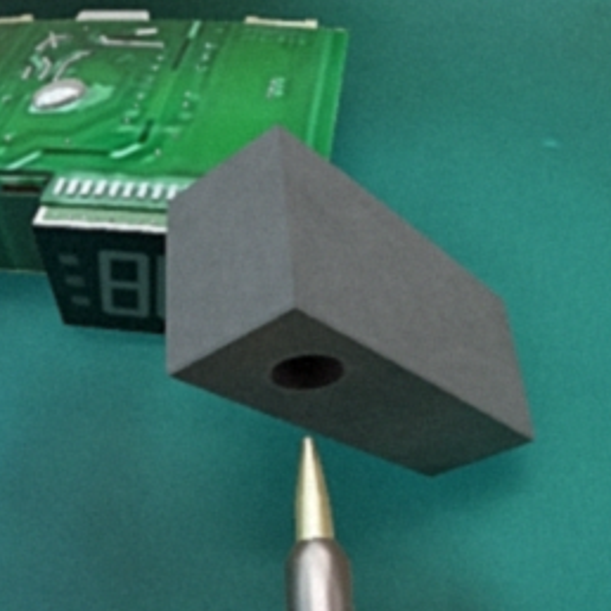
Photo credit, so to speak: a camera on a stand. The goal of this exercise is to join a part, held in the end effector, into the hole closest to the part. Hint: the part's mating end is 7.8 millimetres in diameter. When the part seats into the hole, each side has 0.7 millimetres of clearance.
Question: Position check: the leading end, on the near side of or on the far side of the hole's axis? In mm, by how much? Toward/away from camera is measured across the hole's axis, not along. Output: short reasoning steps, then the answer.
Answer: Leading end at (307,436), hole at (307,373)
Gap along the axis ≈ 6.2 mm
Pushed straight in, it lands at (303,391)
Its miss has a component of 17.6 px to the far side
Scale that way ≈ 3.6 px/mm
Offset = 17.6 / 3.6 = 4.9 mm
So: Far side, 4.9 mm
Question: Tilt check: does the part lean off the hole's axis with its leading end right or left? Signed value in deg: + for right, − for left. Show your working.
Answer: Leading end at (307,436)
10 mm back along its center line: (313,513)
If it were straight, that would be at (314,513)
The difference has a component of 1.7 px left
At about 8.41 px/mm, that's 1.7 / 8.41 = 0.2 mm
Its back end leans asin(0.2 / 10) = 1° that way, so its leading end points right
So: +1
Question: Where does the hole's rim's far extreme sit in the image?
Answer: (308,389)
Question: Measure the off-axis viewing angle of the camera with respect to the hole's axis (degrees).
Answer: 63°
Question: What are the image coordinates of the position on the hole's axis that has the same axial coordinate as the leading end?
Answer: (311,419)
